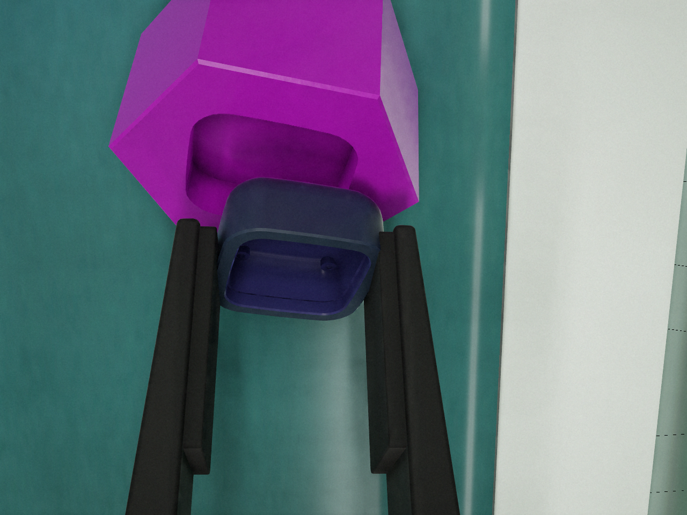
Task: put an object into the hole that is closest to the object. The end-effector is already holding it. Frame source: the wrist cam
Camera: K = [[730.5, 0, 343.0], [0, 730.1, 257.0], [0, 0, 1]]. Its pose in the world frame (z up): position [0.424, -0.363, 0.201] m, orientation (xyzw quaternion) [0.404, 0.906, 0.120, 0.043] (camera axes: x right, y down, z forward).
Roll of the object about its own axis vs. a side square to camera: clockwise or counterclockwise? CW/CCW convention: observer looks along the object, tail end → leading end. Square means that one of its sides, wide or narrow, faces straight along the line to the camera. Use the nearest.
Clockwise
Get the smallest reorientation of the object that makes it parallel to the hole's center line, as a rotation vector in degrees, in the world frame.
[2, 3, -3]
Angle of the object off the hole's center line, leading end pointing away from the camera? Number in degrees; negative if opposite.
1
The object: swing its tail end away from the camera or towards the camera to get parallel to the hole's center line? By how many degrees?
Away, 1°
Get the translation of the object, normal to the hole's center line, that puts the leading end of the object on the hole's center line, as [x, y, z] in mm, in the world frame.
[-1.6, -8.5, 6.0]
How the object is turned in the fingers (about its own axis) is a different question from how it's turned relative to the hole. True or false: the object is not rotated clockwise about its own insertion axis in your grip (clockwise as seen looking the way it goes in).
False
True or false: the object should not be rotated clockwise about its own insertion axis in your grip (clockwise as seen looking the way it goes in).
True
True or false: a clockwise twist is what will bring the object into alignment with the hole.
False
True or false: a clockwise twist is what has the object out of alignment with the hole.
True
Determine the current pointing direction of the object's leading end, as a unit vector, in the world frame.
[-0.49, -0.47, -0.74]
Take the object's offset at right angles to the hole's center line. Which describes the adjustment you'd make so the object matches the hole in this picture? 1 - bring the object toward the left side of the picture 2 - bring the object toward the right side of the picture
1
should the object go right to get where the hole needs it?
no
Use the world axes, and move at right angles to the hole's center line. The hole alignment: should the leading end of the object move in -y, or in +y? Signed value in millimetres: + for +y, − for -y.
-9
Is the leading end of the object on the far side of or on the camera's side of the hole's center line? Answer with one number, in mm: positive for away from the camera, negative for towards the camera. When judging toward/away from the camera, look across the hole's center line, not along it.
8
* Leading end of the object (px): x=295, y=217
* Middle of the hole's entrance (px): x=268, y=177
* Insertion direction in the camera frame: [0.05, -0.84, 0.54]
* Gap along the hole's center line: 3 mm
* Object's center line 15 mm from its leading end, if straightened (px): x=289, y=279
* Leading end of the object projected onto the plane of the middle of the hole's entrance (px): x=296, y=205
